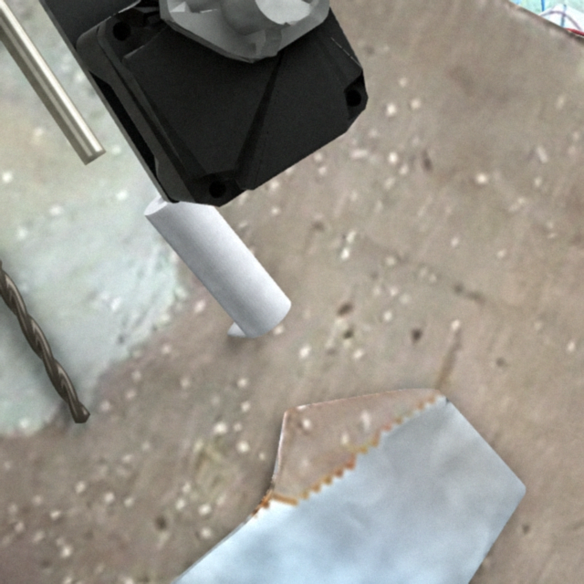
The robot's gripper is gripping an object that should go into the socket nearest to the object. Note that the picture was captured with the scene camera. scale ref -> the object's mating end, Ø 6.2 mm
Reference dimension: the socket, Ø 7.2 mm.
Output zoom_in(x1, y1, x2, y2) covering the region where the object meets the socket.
zoom_in(0, 10, 300, 310)
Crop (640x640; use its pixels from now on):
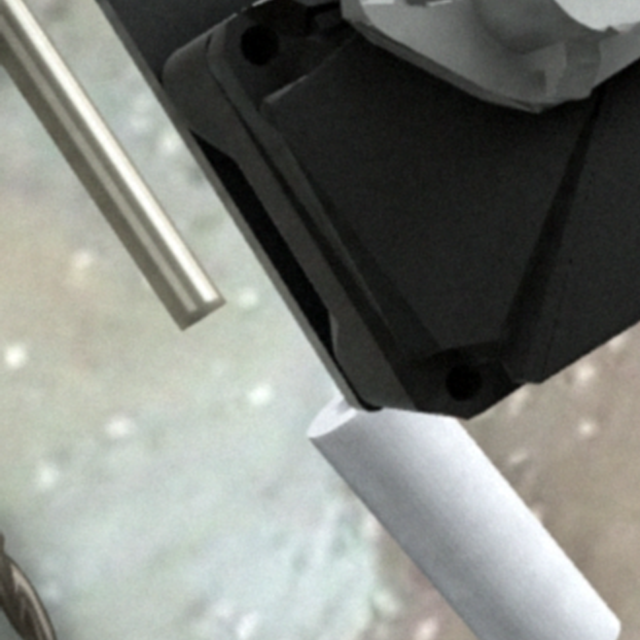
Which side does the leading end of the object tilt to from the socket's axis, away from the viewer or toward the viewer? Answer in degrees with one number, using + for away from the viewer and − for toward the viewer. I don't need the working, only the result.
-9
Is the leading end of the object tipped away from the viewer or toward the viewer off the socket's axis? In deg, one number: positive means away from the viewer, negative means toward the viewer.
-9
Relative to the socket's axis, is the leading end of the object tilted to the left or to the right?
Left
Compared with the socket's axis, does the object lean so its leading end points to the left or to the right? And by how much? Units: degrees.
6° left
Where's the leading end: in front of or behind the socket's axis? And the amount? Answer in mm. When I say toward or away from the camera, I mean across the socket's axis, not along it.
5 mm in front
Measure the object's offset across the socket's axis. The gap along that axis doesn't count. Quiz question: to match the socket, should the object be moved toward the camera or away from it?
Away from it
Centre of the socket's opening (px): (355, 396)
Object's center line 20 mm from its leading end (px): (102, 164)
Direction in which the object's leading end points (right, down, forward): [0.53, 0.82, 0.22]
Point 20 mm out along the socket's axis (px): (247, 265)
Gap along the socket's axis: 19 mm
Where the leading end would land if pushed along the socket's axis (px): (312, 444)
